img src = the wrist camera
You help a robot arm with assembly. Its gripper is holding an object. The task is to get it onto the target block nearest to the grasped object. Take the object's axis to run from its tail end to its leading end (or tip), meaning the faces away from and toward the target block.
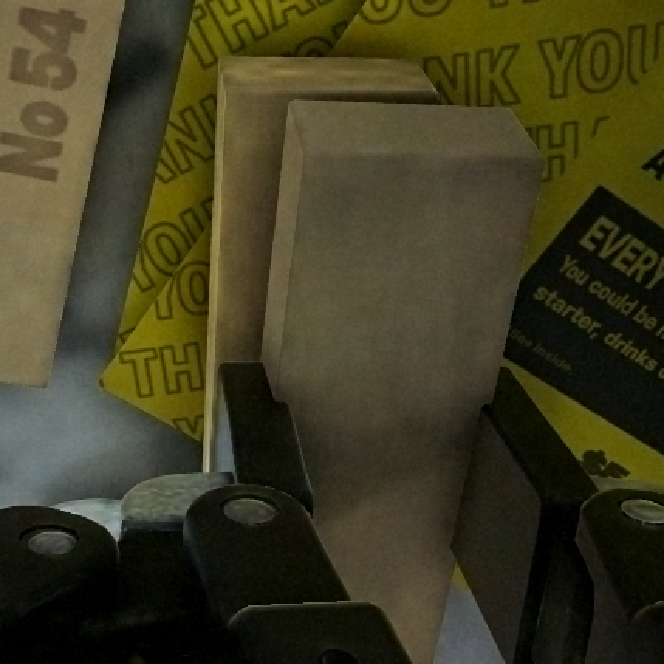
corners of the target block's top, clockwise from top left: (223, 86), (444, 89), (381, 604), (201, 605)
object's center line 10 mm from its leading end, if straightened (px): (369, 425)
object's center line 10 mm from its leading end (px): (369, 430)
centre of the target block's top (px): (310, 373)
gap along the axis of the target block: 6 mm
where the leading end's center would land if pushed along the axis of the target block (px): (348, 362)
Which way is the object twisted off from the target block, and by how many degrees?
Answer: Clockwise, 2°
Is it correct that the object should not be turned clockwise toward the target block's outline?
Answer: Yes
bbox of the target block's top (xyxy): [201, 86, 444, 605]
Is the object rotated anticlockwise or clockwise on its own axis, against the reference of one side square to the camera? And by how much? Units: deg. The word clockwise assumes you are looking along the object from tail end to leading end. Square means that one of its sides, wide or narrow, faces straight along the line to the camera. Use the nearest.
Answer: clockwise, 21°
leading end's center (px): (356, 384)
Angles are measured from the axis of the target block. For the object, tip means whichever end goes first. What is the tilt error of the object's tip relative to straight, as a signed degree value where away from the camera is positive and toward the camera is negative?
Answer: -4°
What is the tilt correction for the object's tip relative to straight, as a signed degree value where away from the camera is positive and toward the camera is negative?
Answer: +4°
